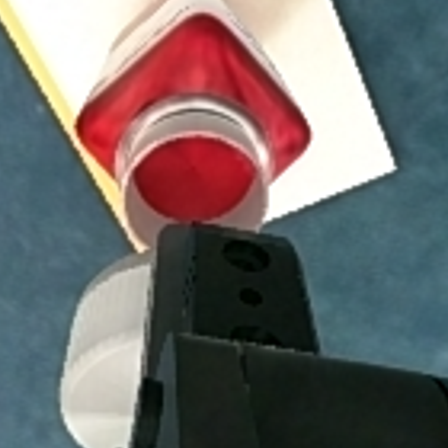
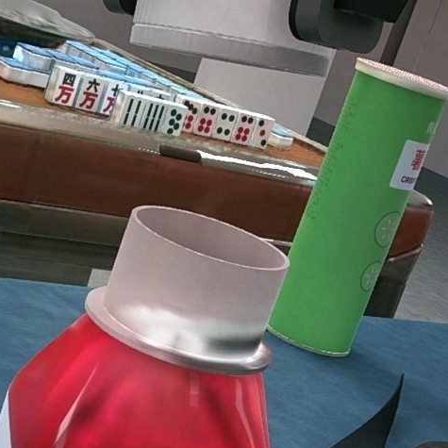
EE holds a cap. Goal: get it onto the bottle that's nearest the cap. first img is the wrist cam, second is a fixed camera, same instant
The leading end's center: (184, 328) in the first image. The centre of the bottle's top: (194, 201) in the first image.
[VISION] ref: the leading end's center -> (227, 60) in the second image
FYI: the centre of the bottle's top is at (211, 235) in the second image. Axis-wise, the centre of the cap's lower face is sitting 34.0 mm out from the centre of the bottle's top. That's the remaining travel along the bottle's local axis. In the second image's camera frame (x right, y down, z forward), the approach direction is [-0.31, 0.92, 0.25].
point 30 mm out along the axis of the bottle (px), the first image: (198, 268)
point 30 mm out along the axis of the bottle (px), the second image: (259, 96)
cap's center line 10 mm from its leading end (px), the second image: (236, 11)
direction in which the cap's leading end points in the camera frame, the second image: [-0.17, 0.97, 0.16]
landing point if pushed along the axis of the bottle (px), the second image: (175, 216)
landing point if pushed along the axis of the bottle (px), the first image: (183, 242)
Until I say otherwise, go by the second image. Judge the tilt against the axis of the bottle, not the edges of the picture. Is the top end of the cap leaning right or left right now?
Left
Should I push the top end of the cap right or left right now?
Right
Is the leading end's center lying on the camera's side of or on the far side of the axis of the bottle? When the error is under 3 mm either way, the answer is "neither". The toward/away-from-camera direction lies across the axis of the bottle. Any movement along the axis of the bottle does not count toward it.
far side
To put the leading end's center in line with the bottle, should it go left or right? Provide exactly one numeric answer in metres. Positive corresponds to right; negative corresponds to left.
+0.0084
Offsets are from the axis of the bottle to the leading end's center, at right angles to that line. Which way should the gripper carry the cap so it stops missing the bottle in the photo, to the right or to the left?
It should carry it to the right.
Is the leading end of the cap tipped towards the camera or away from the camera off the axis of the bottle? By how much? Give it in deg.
6° towards
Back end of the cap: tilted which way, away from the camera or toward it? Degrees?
Away from the camera, 6°
